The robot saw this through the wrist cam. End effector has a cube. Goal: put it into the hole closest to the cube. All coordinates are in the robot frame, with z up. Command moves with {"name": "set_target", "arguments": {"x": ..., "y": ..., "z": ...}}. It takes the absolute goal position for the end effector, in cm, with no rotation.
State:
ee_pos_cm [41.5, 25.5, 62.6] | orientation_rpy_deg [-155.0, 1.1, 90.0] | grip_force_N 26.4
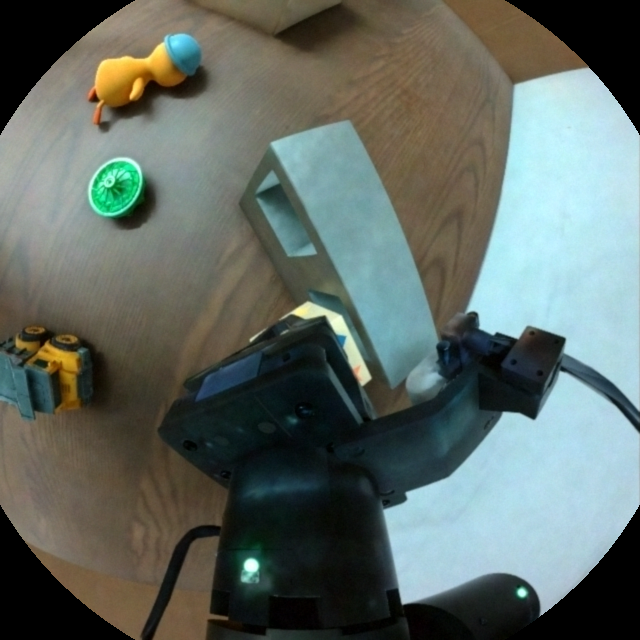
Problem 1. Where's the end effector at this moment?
[41.5, 25.5, 62.6]
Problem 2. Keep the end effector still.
{"name": "set_target", "arguments": {"x": 41.5, "y": 25.5, "z": 62.6}}
